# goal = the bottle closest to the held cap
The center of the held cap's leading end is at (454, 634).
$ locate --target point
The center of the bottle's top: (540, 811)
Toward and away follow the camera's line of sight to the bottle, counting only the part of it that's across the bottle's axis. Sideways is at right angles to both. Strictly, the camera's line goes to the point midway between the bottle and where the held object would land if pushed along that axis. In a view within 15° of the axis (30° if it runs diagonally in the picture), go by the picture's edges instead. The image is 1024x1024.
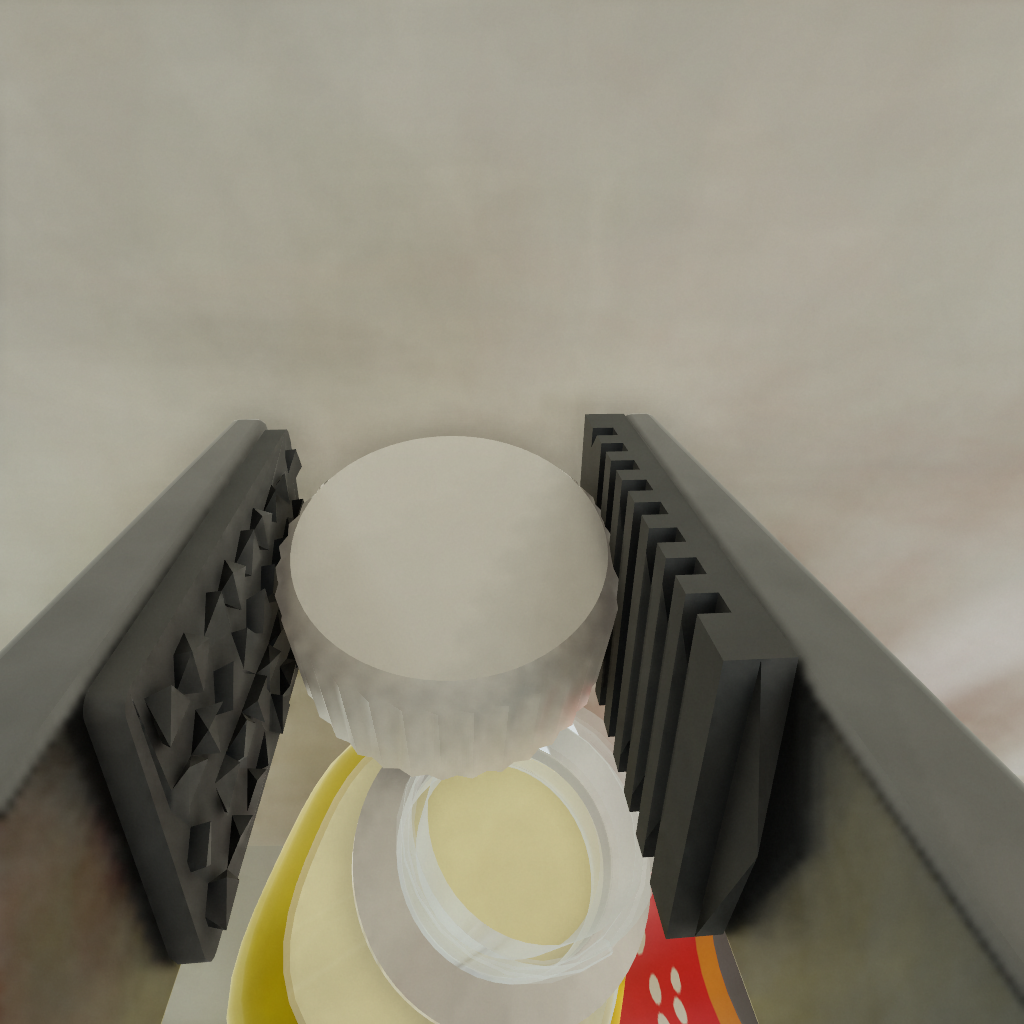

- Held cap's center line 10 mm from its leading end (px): (452, 576)
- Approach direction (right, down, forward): [-0.24, 0.65, 0.72]
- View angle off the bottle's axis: 23.9°
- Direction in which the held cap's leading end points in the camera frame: [-0.05, 0.68, 0.73]
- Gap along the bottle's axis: 5.9 mm
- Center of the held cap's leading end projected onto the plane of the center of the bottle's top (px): (444, 662)

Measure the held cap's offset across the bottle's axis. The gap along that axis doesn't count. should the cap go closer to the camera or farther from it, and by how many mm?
closer to the camera, 8.7 mm

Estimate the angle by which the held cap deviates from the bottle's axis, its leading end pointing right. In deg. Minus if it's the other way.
10.3

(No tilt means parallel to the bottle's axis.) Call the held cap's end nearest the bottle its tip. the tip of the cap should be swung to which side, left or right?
left
